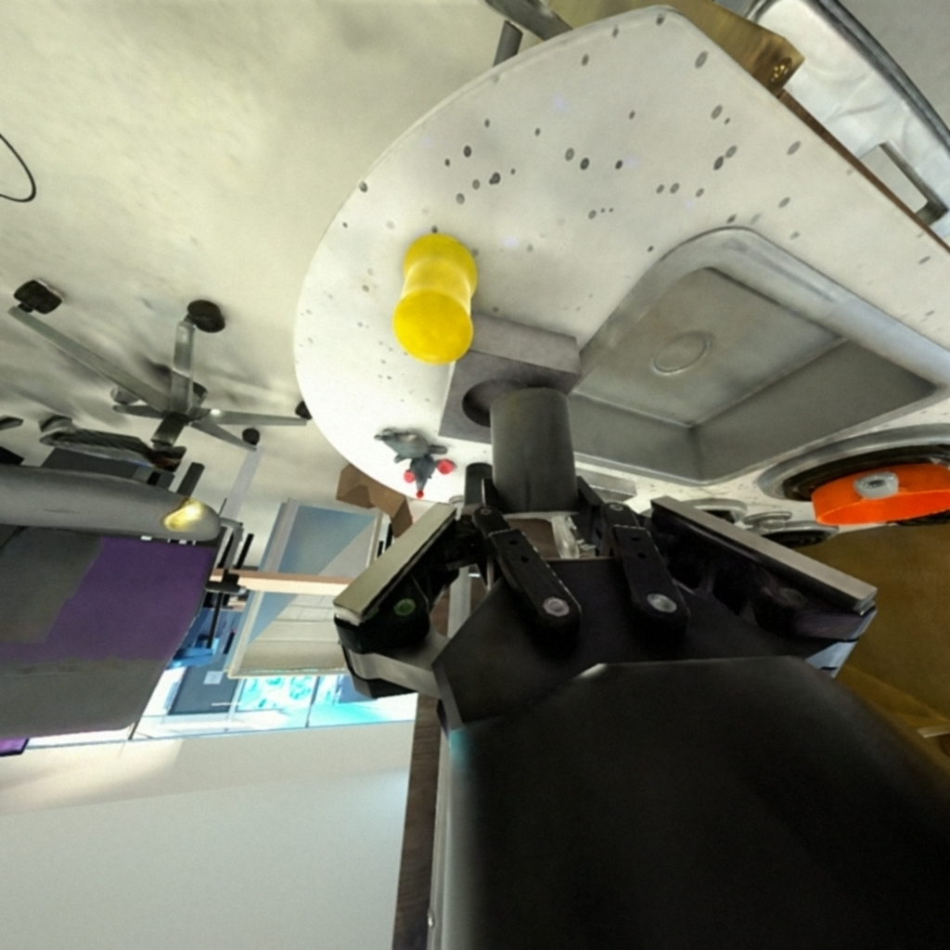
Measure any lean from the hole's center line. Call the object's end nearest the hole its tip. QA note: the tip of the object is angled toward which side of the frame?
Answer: Left

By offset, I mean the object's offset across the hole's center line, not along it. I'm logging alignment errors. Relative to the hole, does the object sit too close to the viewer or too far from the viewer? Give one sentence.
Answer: It sits too close to the viewer.

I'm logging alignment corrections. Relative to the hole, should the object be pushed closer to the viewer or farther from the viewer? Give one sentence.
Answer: It should be pushed farther from the viewer.

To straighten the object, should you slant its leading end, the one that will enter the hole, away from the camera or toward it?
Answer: away

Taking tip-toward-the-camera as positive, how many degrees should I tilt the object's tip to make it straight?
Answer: -15 degrees

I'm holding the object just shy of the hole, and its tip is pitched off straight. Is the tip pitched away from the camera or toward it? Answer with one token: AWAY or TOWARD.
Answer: TOWARD

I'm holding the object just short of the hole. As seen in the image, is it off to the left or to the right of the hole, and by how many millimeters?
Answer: To the right, 17 mm
